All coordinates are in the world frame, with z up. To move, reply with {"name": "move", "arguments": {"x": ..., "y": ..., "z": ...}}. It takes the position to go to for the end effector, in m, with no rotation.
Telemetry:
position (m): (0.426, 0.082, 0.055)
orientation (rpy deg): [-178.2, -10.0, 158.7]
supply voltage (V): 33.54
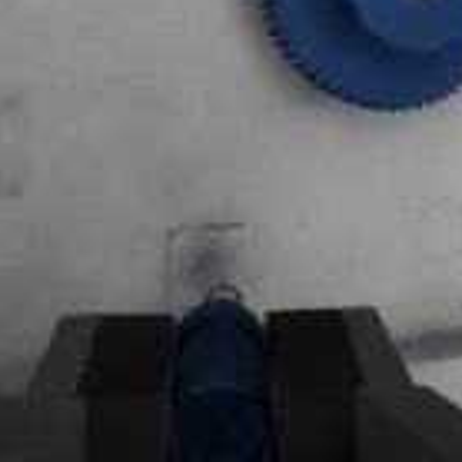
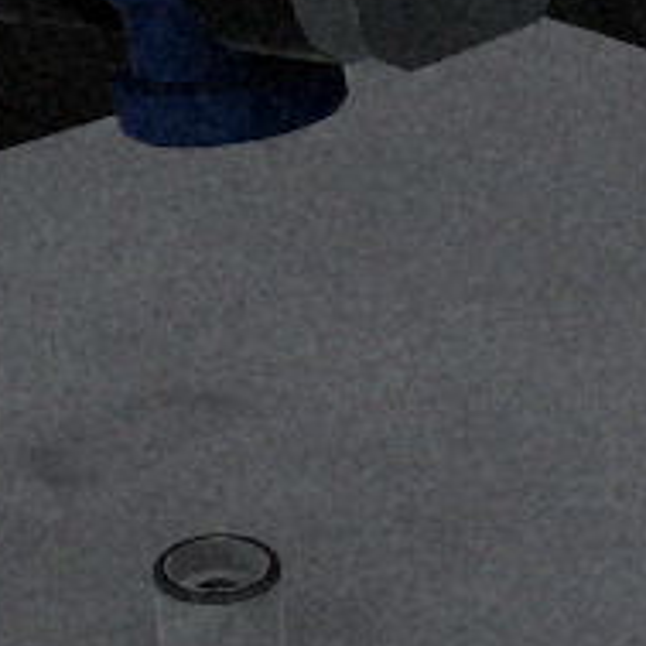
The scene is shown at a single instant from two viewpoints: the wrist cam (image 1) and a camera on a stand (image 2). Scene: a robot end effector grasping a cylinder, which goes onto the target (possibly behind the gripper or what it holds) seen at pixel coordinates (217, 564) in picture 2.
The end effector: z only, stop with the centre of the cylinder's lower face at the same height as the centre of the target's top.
{"name": "move", "arguments": {"x": 0.426, "y": 0.082, "z": 0.028}}
